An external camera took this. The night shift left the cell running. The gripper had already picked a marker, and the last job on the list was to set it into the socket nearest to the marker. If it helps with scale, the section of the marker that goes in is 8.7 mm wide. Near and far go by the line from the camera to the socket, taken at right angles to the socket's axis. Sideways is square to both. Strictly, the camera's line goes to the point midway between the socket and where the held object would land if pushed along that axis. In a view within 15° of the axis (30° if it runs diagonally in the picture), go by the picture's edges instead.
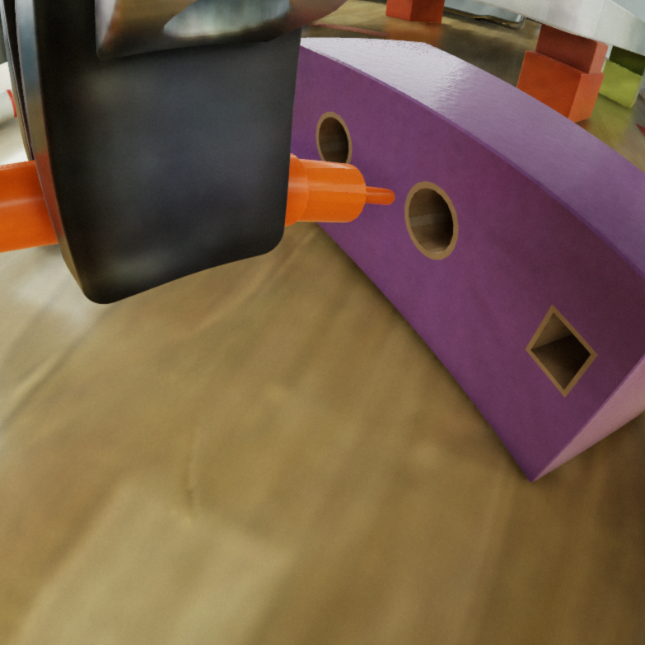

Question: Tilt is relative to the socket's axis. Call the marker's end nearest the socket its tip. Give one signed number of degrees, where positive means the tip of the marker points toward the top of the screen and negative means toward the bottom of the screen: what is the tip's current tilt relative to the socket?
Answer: -9

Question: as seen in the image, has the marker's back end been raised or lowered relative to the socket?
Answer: it's been raised.

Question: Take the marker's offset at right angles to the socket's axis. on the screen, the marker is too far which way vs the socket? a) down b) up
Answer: b

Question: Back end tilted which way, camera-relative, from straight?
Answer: Toward the camera.

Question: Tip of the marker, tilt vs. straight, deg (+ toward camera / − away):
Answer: -11°

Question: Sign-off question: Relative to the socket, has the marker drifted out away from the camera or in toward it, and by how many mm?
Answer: In toward the camera, 2.2 mm

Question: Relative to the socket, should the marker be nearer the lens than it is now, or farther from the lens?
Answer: Farther

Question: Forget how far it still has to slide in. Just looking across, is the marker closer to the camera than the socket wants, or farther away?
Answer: closer
